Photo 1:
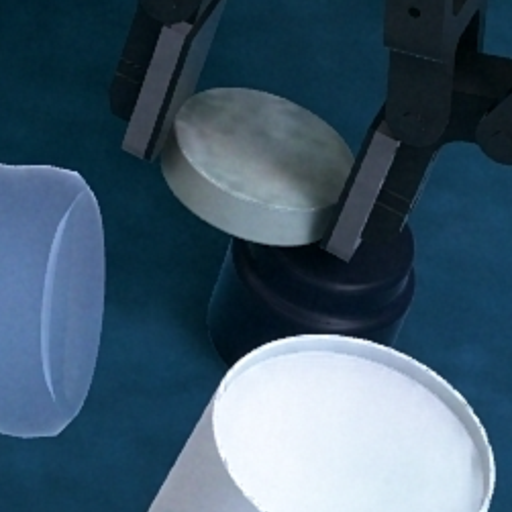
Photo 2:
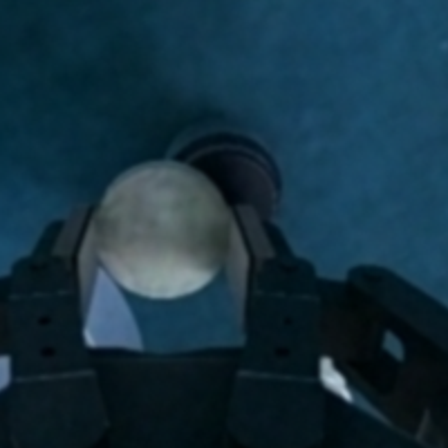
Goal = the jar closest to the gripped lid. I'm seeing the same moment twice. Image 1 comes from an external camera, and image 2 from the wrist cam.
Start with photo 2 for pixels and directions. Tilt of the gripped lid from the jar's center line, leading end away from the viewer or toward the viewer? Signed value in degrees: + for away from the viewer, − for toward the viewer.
8

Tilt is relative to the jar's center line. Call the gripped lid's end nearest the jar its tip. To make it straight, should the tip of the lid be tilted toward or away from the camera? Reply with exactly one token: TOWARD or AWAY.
TOWARD

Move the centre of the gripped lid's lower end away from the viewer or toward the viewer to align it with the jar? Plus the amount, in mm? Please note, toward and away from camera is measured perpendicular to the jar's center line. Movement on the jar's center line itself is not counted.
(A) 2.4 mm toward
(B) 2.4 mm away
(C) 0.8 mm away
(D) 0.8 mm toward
A

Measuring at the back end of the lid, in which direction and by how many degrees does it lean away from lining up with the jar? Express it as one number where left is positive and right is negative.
-2°

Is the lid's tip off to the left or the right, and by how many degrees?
The left, 2°
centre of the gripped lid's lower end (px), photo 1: [251, 184]
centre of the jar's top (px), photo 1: [337, 228]
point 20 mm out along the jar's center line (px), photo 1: [363, 162]
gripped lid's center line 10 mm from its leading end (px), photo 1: [266, 147]
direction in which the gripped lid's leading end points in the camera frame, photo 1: [-0.32, 0.75, 0.58]
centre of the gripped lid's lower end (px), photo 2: [162, 225]
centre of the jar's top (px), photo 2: [226, 204]
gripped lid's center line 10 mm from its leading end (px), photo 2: [162, 234]
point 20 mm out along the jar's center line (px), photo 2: [233, 231]
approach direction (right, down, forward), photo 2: [-0.02, -0.29, 0.96]
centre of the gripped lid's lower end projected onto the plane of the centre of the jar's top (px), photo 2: [163, 218]
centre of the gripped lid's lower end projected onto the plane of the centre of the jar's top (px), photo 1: [245, 201]

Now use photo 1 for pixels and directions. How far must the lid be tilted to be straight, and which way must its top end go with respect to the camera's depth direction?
8 degrees, top end toward the camera

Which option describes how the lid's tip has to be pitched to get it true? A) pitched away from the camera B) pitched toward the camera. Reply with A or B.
A

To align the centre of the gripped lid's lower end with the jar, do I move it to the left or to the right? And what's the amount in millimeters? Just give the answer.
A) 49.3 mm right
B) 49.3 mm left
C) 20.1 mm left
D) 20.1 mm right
D

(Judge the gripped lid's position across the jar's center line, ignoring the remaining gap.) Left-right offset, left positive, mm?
20.1 mm
